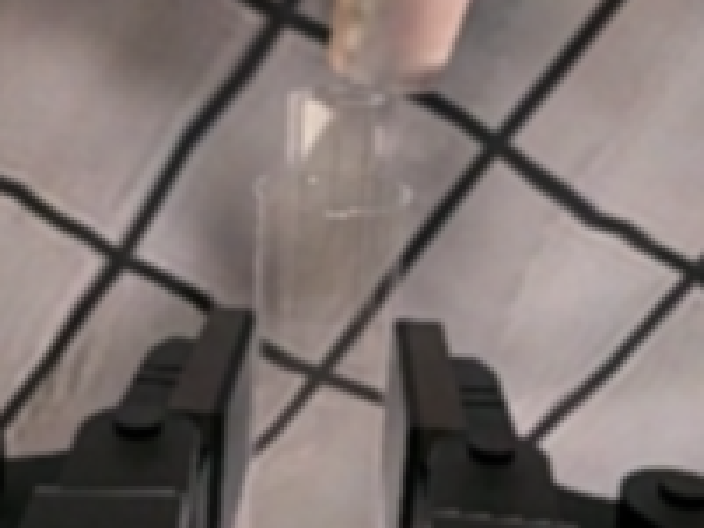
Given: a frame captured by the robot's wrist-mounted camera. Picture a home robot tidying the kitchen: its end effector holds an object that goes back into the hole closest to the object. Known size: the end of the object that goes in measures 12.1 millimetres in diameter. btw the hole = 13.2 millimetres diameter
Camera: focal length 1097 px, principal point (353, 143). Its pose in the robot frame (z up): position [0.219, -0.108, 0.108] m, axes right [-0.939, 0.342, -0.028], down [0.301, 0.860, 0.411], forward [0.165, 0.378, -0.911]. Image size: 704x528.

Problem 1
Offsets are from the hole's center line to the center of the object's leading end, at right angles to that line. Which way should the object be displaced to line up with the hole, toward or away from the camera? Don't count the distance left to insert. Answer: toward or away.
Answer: away
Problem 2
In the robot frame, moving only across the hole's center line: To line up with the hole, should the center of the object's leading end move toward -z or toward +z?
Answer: -z
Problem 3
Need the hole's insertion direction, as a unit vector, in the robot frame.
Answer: [-0.53, -0.85, -0.02]
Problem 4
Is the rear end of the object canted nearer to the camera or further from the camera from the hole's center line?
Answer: nearer
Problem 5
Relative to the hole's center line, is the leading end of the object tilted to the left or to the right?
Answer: left
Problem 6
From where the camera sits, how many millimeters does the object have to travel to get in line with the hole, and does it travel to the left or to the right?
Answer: 4.9 mm, to the right
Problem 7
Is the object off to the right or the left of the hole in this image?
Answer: The left
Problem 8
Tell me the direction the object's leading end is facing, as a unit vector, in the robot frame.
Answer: [-0.39, -0.90, -0.21]
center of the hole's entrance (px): (383, 72)
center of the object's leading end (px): (338, 96)
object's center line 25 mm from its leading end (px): (327, 278)
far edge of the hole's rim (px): (385, 56)
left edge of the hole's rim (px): (333, 60)
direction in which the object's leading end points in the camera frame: [0.06, -0.98, -0.21]
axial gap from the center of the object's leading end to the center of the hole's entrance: 3.7 mm
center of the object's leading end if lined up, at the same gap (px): (376, 97)
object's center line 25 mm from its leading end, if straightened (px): (301, 260)
